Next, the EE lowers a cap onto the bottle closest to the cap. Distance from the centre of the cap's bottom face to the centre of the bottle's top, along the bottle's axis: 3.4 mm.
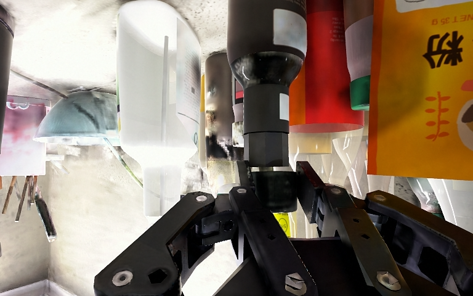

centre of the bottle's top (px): [266, 166]
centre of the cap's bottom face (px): [270, 172]
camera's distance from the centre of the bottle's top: 17.6 cm
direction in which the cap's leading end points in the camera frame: [-0.01, -0.99, 0.13]
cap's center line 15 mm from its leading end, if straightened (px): [270, 195]
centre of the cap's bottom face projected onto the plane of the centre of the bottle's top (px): [270, 166]
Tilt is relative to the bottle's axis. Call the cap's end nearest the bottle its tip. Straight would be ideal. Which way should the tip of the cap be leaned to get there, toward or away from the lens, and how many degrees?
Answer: Toward the lens, 3.6°
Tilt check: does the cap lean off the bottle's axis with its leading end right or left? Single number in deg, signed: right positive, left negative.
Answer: -0.5
